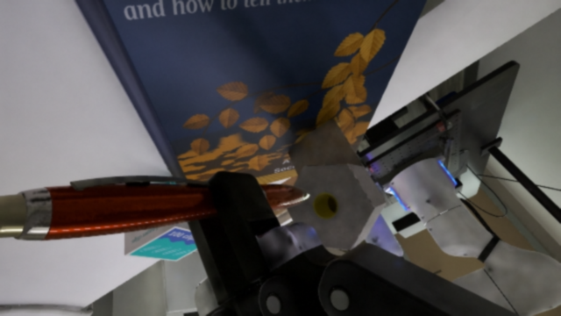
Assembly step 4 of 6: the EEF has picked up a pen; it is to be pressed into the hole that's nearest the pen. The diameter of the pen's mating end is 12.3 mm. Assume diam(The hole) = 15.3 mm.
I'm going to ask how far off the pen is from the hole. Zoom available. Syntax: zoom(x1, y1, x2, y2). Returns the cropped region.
zoom(250, 140, 360, 250)
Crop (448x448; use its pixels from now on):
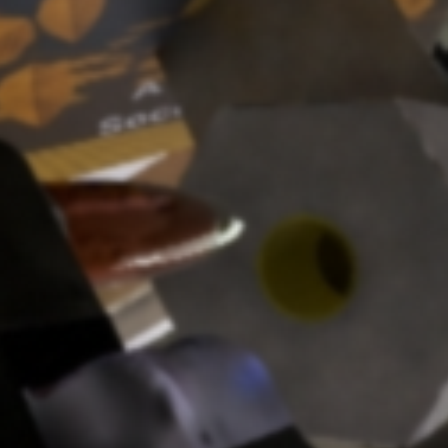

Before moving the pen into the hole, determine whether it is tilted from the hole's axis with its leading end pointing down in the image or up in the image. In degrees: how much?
down, 1 deg

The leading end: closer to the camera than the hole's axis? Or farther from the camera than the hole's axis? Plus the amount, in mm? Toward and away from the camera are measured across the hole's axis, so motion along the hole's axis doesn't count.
farther, 5 mm

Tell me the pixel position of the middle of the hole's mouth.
(306, 268)

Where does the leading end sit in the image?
(232, 224)

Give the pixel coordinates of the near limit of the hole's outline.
(351, 261)

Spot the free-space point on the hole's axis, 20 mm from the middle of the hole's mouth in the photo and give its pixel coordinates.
(256, 279)

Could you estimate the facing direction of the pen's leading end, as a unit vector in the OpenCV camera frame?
[0.52, 0.09, 0.85]

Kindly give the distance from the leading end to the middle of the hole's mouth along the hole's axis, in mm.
15 mm

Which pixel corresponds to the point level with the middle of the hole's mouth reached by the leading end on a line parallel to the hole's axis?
(270, 219)

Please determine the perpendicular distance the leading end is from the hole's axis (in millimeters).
10 mm
